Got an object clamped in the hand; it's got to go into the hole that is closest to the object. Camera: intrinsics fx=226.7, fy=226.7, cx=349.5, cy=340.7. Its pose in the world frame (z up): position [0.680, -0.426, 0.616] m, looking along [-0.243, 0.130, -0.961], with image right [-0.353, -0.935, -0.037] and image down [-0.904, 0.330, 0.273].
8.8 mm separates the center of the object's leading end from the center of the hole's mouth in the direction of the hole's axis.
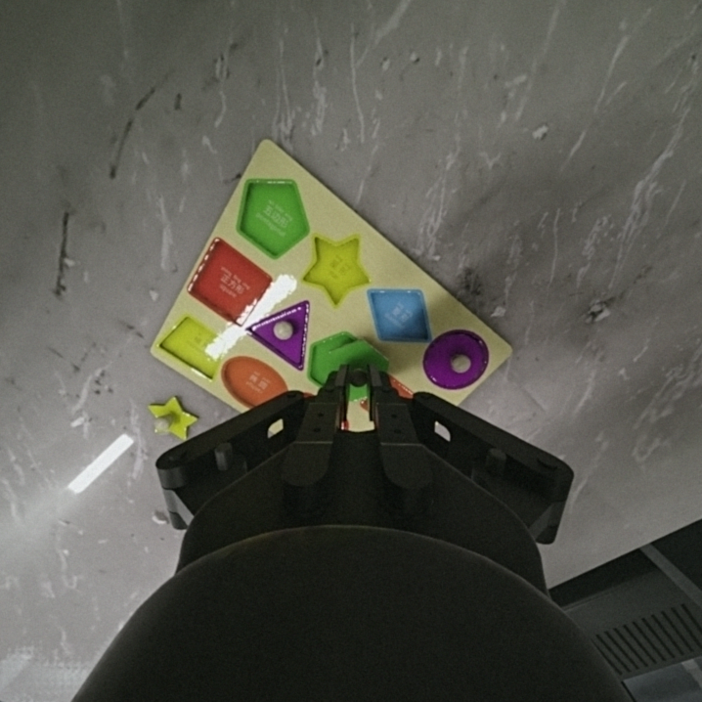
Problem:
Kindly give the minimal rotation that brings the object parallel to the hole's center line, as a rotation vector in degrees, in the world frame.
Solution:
[0, 1, 0]

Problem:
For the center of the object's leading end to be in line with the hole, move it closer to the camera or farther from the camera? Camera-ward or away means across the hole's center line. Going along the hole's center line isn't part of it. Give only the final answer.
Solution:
farther

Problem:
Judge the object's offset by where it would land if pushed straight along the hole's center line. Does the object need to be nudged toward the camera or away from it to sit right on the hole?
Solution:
Away from it

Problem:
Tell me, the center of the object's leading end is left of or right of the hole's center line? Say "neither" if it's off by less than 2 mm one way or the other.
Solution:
right

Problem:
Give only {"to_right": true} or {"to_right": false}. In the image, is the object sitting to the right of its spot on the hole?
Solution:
{"to_right": true}

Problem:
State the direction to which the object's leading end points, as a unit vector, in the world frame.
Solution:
[0.01, -0.01, -1.00]

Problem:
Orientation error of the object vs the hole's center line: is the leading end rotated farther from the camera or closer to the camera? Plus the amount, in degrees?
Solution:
closer, 1 deg

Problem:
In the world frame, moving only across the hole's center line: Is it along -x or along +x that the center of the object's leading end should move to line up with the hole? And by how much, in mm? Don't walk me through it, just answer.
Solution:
+x, 4.2 mm

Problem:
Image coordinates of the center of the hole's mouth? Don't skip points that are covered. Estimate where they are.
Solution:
[340, 366]

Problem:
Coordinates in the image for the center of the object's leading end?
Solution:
[356, 370]

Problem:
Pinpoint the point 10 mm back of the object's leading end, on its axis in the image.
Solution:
[356, 376]

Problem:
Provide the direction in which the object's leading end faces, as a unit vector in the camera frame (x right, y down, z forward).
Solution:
[0.04, -0.29, 0.96]

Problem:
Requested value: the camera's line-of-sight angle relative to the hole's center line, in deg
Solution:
23 deg

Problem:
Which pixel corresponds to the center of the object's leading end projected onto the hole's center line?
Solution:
[339, 370]

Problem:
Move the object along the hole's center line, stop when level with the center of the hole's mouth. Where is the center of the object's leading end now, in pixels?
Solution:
[356, 366]
